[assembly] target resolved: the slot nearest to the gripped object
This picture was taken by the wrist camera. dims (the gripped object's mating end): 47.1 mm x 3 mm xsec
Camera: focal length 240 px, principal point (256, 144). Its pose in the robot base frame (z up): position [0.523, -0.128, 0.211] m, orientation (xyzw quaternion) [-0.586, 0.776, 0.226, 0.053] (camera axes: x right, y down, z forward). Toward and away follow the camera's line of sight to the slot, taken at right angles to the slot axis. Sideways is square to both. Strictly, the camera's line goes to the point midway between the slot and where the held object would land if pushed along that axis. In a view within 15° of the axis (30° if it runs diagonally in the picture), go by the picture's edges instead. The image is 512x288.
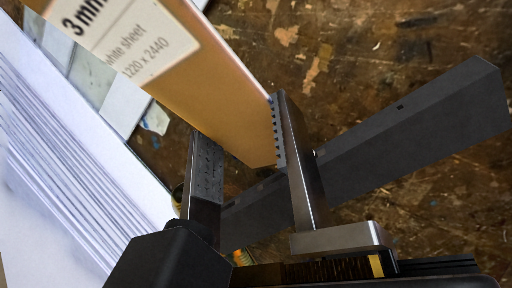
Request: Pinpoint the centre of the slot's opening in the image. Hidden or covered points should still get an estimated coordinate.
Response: (288, 171)
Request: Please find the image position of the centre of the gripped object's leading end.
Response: (281, 161)
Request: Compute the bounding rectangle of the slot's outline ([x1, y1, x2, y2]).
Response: [262, 152, 318, 188]
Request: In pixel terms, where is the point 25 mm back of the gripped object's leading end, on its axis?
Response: (262, 143)
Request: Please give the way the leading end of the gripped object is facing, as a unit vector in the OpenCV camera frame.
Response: [0.54, 0.48, 0.69]
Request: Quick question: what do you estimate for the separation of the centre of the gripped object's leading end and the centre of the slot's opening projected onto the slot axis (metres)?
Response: 0.0117
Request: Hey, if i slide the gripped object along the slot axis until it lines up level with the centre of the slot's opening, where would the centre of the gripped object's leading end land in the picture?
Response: (292, 169)
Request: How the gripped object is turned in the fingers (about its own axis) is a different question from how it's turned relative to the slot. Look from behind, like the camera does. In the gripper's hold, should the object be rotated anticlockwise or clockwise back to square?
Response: It should be rotated anticlockwise by 6 degrees.
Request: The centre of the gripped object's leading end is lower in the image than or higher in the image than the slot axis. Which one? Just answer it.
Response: higher
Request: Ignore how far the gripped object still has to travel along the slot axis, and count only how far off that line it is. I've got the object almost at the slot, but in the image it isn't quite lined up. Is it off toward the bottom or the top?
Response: top
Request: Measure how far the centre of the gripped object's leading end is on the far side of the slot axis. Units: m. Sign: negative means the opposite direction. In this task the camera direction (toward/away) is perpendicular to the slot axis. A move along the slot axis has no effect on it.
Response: -0.0018
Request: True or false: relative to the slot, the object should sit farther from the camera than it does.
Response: True
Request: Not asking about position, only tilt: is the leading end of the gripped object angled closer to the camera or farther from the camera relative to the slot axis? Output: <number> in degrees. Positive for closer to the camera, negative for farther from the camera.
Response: -13
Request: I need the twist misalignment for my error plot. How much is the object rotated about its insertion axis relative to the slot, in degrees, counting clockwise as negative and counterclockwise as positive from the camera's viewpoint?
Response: -14°
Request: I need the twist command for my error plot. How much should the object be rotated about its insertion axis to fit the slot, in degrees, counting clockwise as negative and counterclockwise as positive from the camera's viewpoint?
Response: 14°
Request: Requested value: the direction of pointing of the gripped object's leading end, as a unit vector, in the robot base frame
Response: [-0.74, -0.09, -0.67]
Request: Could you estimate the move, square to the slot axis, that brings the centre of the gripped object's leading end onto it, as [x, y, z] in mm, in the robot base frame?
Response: [-1.1, 3.2, 0.0]
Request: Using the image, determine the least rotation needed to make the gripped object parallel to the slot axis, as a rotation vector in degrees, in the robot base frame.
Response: [-8, 7, 8]
